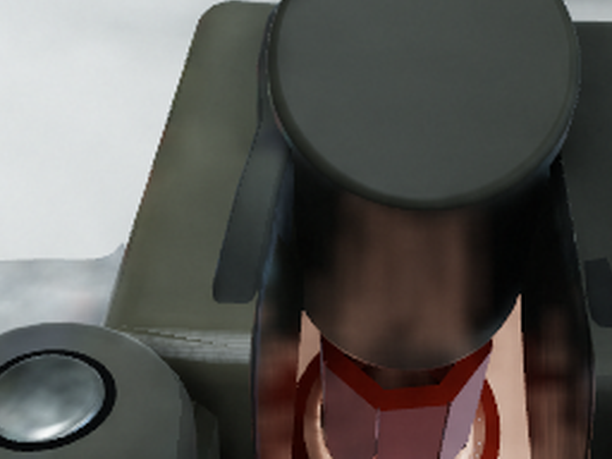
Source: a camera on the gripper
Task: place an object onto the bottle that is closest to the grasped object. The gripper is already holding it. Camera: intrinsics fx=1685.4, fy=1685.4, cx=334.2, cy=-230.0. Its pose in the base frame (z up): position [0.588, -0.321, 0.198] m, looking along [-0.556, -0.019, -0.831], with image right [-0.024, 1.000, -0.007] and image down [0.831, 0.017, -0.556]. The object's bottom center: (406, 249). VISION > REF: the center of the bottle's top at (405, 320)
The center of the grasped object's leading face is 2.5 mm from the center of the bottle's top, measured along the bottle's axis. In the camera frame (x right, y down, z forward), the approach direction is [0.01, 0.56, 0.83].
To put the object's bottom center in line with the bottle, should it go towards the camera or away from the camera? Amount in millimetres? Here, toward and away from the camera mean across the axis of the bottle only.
Towards, 4 mm
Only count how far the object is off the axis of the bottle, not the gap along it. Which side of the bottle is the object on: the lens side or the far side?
the far side
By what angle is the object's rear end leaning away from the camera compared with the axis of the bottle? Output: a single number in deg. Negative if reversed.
-1
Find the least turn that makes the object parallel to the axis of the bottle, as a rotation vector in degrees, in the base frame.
[0, -1, 0]
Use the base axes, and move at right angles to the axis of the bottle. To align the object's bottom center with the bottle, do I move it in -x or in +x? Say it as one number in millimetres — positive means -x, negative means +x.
-4
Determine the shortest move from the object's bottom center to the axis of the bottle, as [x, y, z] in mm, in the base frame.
[4.2, 0.0, 0.0]
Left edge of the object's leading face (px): (288, 235)
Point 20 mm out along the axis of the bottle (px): (414, 226)
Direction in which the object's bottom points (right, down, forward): [0.01, 0.54, 0.84]
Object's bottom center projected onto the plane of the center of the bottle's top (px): (405, 260)
